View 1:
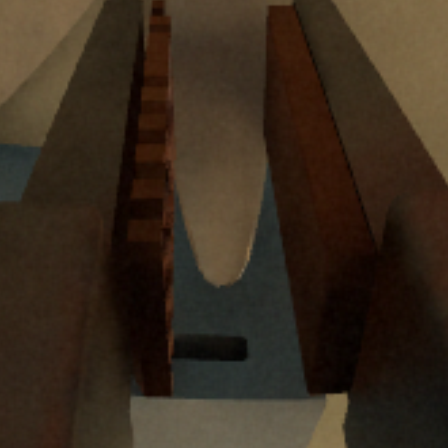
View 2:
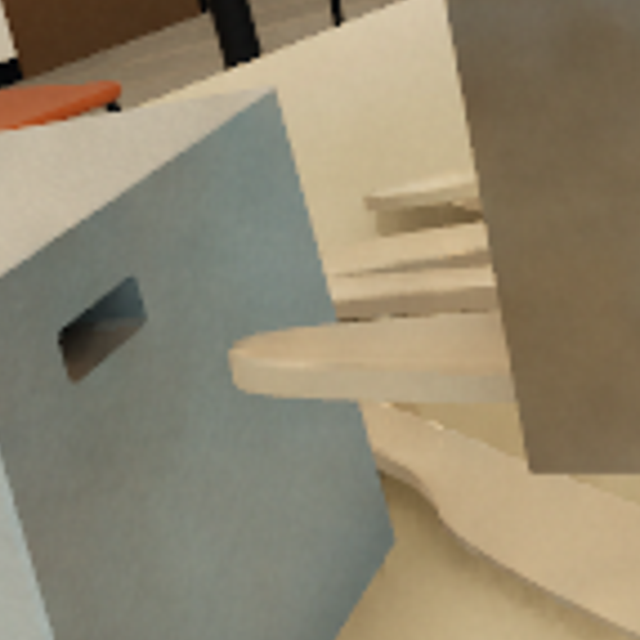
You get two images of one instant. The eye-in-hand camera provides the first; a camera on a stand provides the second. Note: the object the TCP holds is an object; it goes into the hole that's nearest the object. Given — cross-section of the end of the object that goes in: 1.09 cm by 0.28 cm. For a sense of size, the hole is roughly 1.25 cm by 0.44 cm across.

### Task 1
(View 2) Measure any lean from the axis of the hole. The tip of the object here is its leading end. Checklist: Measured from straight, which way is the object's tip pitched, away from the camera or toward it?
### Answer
The tip is pitched 8° toward the camera.
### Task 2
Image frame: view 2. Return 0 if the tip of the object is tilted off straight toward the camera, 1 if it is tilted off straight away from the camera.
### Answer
0
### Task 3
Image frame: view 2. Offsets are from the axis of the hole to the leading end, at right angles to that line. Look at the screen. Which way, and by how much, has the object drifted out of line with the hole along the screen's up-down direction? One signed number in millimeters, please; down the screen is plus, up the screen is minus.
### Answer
+3.5 mm
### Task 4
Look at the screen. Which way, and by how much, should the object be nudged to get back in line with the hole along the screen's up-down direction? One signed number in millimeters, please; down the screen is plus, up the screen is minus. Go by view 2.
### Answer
-3.5 mm
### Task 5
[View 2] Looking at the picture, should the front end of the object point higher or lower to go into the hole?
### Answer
lower
